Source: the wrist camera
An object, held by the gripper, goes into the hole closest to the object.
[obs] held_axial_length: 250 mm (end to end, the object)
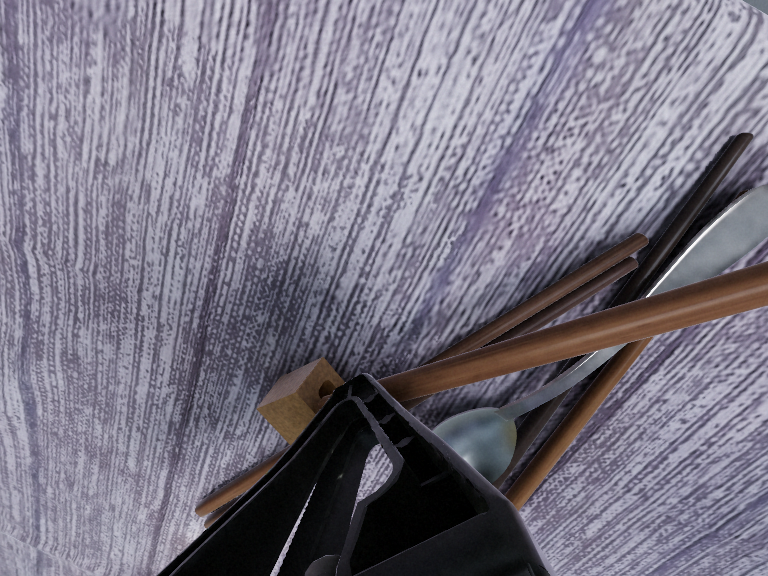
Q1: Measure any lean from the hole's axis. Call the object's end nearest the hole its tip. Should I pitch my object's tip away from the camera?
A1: Yes.

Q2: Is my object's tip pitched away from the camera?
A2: No.

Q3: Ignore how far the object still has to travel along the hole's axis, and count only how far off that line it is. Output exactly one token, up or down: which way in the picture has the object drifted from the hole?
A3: down

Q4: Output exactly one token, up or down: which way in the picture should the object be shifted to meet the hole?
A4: up

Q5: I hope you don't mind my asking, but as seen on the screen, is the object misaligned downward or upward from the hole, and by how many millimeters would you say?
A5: Downward, 4.8 mm

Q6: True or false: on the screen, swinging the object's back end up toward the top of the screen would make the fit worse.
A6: False

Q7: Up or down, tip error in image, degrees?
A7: Up 2°

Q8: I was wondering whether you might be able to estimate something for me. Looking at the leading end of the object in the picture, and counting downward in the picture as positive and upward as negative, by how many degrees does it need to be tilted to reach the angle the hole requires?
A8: +2°

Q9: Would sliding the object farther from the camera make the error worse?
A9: No

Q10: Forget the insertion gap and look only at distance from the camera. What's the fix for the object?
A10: Move it away from the camera.
